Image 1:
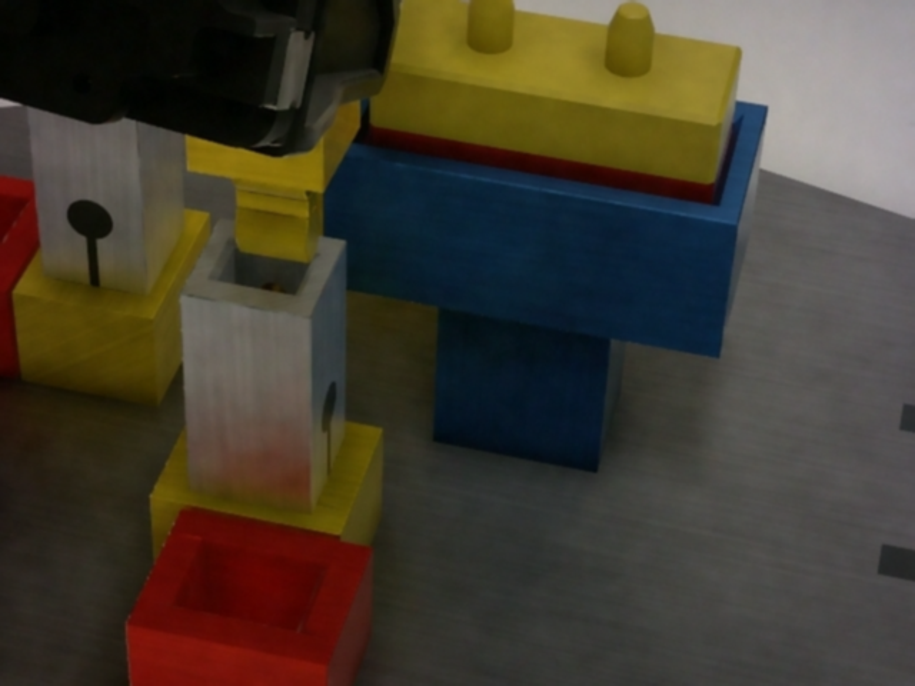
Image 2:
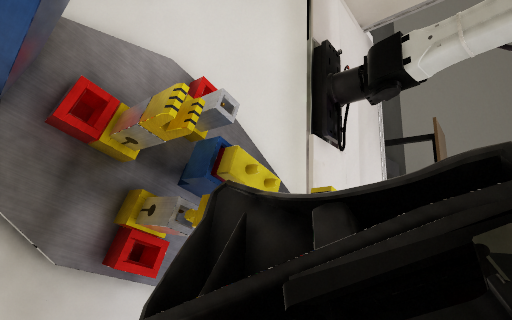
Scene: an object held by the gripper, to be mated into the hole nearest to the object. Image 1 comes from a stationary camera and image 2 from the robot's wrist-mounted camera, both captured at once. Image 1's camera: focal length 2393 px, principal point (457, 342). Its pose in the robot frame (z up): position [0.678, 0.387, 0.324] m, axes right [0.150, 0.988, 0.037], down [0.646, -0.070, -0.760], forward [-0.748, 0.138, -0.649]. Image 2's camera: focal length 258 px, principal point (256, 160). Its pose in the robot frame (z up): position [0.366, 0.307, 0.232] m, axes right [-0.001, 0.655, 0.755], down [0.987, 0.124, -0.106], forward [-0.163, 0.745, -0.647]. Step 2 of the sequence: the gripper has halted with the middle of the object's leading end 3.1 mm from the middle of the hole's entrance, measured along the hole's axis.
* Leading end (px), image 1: (278, 251)
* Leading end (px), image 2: (192, 217)
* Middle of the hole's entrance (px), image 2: (186, 217)
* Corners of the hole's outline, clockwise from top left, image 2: (180, 205), (197, 213), (191, 228), (174, 220)

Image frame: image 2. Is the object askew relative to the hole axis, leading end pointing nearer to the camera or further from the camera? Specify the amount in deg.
Further, 0.8°
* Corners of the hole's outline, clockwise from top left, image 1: (231, 239), (316, 254), (297, 293), (211, 277)
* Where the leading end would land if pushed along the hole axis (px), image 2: (189, 217)
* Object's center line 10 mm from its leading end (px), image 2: (201, 217)
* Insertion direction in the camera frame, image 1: [-0.04, 0.76, 0.65]

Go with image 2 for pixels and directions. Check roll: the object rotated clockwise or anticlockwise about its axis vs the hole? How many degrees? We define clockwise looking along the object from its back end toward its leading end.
Clockwise, 0.9°
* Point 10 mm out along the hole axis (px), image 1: (263, 217)
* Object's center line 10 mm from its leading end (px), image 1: (276, 199)
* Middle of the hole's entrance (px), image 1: (264, 266)
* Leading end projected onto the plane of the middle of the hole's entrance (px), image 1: (278, 266)

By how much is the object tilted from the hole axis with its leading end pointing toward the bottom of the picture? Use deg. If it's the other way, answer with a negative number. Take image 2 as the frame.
3.3

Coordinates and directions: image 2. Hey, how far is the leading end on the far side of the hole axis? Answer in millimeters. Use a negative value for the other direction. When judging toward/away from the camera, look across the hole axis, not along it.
2.3
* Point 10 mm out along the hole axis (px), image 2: (195, 217)
